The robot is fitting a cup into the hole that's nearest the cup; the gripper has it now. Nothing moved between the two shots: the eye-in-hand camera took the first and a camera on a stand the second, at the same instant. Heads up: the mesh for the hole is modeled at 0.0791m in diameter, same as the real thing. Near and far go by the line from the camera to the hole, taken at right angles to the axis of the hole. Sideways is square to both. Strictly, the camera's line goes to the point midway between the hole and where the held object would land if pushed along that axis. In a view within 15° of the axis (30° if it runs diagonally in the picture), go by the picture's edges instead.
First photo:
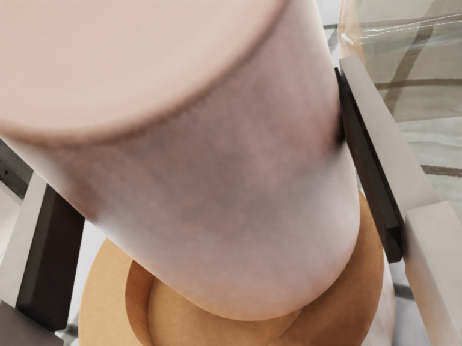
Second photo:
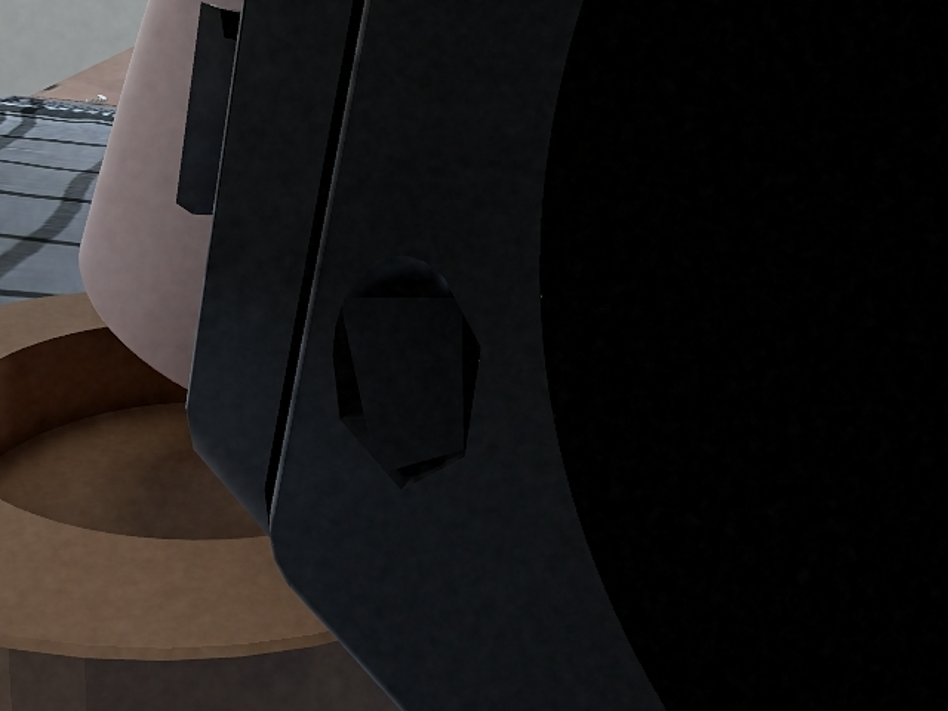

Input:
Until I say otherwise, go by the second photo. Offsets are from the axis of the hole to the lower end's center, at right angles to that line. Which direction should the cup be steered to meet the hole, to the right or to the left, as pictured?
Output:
It should be steered to the left.

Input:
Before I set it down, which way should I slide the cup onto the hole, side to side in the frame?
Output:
Left

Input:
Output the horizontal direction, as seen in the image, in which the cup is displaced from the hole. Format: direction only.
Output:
right

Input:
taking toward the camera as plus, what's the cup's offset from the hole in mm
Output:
-16.1 mm

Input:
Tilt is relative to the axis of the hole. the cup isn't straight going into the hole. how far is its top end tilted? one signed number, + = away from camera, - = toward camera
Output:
-13°

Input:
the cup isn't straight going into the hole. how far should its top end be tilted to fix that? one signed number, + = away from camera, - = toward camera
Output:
+13°

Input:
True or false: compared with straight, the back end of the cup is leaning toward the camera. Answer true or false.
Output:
true

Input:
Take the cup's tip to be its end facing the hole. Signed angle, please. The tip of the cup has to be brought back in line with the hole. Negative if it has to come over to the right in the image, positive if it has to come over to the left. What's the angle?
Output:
-13°

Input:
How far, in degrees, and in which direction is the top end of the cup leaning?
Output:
13° to the right
